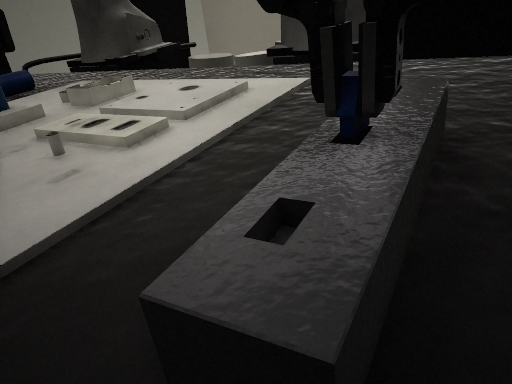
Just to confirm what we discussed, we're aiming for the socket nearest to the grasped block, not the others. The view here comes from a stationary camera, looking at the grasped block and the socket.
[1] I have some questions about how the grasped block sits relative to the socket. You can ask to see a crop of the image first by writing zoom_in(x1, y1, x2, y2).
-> zoom_in(290, 50, 420, 180)
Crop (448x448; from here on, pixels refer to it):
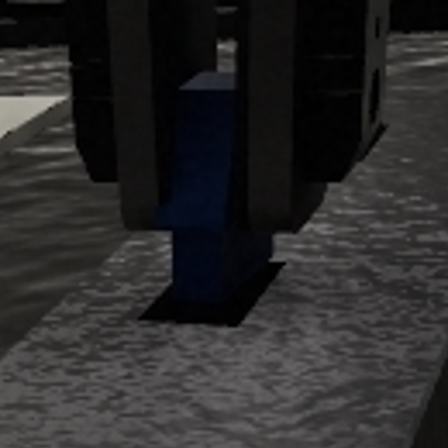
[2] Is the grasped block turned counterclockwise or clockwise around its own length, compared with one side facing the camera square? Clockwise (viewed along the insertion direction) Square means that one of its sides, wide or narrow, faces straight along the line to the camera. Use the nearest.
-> Clockwise
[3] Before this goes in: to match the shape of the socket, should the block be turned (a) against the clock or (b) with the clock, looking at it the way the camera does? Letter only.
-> a
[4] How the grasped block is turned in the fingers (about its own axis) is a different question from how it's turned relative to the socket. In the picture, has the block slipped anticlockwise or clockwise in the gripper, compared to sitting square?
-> clockwise
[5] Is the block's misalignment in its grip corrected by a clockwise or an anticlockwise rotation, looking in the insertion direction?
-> Anticlockwise
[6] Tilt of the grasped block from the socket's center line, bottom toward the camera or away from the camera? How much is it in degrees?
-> 0°
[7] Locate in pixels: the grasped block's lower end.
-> (224, 277)
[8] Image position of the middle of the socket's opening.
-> (214, 290)
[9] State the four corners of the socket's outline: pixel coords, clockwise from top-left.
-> (193, 258), (286, 262), (237, 327), (135, 320)
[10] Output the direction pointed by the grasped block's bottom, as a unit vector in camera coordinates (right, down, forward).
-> [0.14, 0.88, 0.46]
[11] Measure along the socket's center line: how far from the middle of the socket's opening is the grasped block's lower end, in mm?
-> 1 mm
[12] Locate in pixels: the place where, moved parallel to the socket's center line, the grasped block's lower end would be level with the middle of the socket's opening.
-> (225, 281)
